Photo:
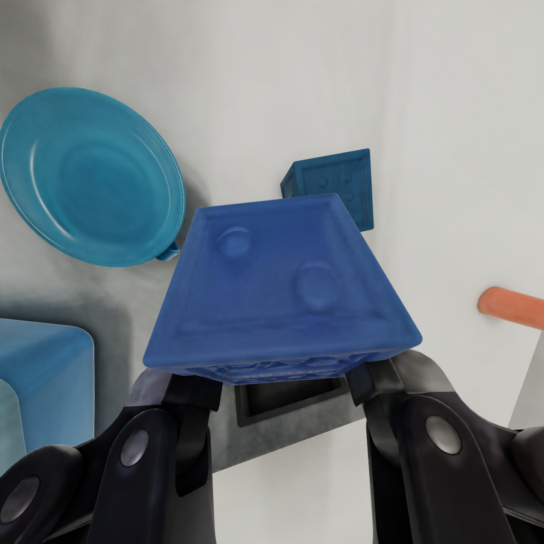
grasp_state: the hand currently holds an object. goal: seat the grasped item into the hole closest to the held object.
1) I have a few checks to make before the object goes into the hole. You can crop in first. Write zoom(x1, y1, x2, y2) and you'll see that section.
zoom(160, 180, 440, 460)
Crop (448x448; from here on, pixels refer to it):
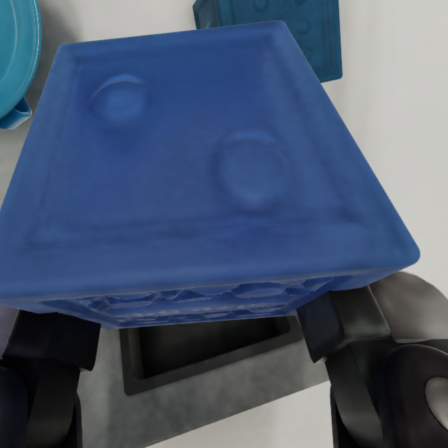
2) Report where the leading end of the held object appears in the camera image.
(192,226)
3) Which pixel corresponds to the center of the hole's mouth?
(191,272)
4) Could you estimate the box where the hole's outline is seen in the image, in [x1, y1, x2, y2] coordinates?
[117, 196, 292, 385]
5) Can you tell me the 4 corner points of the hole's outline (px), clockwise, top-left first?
(117,229), (230,196), (292,330), (133,385)
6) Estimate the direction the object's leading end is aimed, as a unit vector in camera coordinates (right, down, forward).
[0.08, 0.61, 0.79]
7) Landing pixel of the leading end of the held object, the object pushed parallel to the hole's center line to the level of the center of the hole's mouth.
(197,260)
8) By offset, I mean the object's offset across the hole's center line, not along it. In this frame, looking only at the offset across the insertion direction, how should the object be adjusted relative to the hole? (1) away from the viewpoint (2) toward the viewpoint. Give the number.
2
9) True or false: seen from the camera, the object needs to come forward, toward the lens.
True
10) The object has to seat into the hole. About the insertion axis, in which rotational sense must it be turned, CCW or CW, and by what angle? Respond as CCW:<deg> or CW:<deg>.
CCW:11
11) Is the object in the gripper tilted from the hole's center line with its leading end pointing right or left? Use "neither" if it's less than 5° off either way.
neither
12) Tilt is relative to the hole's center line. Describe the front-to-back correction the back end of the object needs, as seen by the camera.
Leaning away from the camera
